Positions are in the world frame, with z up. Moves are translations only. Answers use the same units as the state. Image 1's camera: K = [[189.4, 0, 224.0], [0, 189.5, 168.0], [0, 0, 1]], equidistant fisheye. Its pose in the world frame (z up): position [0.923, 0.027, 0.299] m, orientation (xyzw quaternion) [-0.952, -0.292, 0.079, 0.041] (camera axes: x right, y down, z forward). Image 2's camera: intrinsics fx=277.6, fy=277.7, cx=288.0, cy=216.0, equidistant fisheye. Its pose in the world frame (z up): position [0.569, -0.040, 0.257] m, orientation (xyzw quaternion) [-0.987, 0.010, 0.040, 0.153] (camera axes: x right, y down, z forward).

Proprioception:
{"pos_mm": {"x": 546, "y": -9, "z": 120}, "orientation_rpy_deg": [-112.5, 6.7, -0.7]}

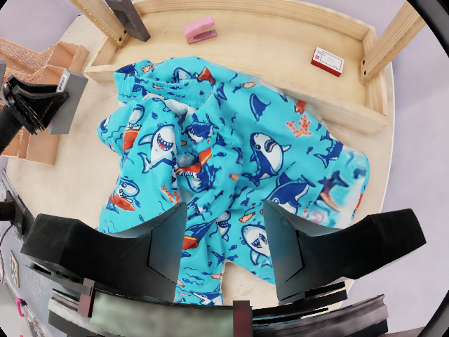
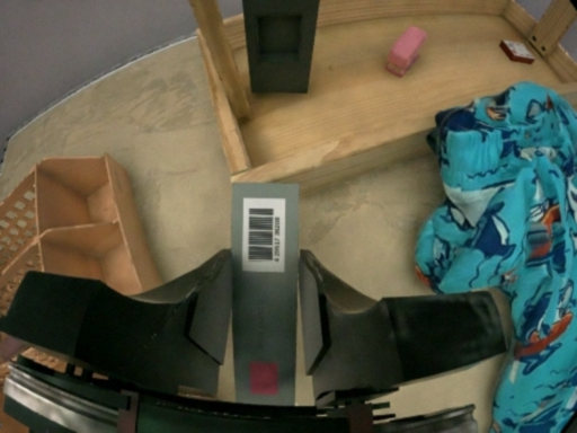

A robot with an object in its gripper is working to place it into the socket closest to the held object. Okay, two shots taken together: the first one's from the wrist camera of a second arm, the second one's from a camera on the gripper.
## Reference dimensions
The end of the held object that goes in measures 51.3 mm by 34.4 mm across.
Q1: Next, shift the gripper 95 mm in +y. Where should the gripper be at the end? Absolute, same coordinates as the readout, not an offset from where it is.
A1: {"x": 546, "y": 86, "z": 120}
